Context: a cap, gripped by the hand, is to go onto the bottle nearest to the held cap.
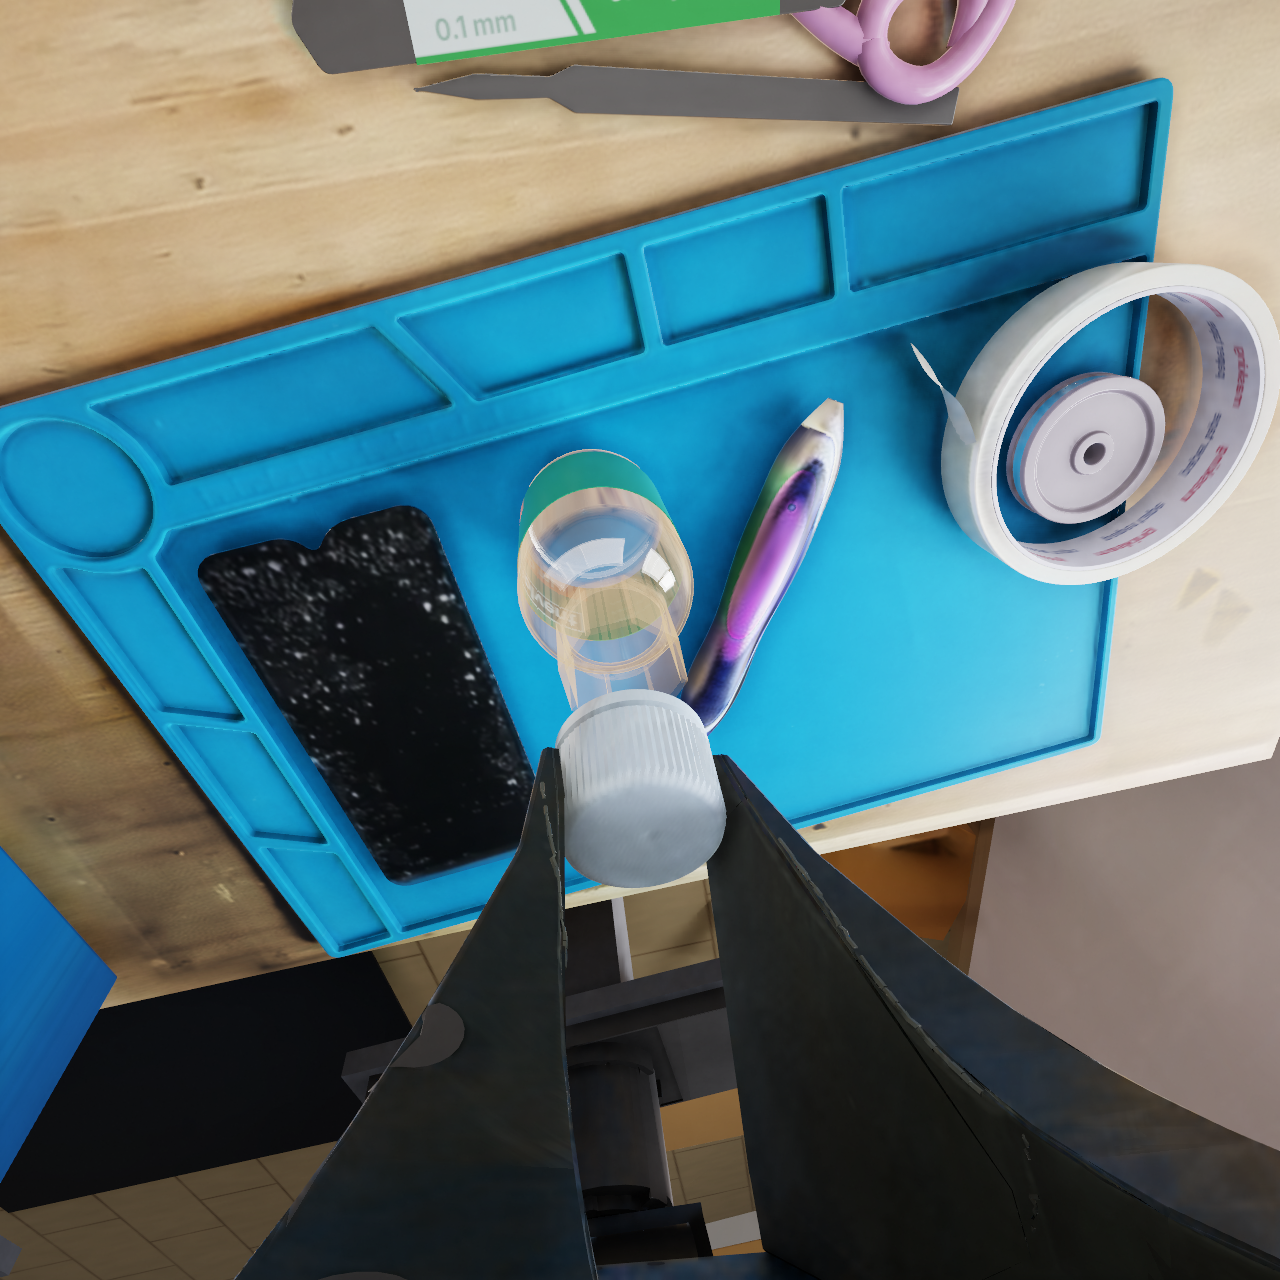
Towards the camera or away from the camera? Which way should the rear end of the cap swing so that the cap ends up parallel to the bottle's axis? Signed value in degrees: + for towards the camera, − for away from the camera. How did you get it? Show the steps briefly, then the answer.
Leading end at (631, 748)
20 mm back along its center line: (641, 823)
If it were straight, that would be at (644, 816)
The difference has a component of 6.8 px away from the camera
At about 4.0 px/mm, that's 6.8 / 4.0 = 1.7 mm
Its rear end leans asin(1.7 / 20) = 5° that way, so its leading end points towards the camera
Answer: 5
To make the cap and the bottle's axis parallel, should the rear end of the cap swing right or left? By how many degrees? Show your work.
Leading end at (631, 748)
20 mm back along its center line: (641, 823)
If it were straight, that would be at (644, 816)
The difference has a component of 3.7 px left
At about 5.43 px/mm, that's 3.7 / 5.43 = 0.7 mm
Its rear end leans asin(0.7 / 20) = 2° that way, so its leading end points right
Answer: 2° right
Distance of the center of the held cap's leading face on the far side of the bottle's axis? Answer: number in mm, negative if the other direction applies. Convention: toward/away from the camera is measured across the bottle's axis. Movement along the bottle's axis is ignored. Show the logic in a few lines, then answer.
Leading end at (631, 748), bottle at (624, 675)
Gap along the axis ≈ 4.0 mm
Pushed straight on, it lands at (628, 737)
Its miss has a component of 61.2 px away from the camera
Scale that way ≈ 3.94 px/mm
Offset = 61.2 / 3.94 = 15.5 mm
Answer: 15.5
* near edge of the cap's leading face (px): (619, 690)
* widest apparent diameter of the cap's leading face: 153 px
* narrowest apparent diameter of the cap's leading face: 112 px
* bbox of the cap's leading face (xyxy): [554, 688, 706, 802]
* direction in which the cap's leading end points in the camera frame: [-0.11, -0.56, 0.82]
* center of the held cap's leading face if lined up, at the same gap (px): (626, 686)
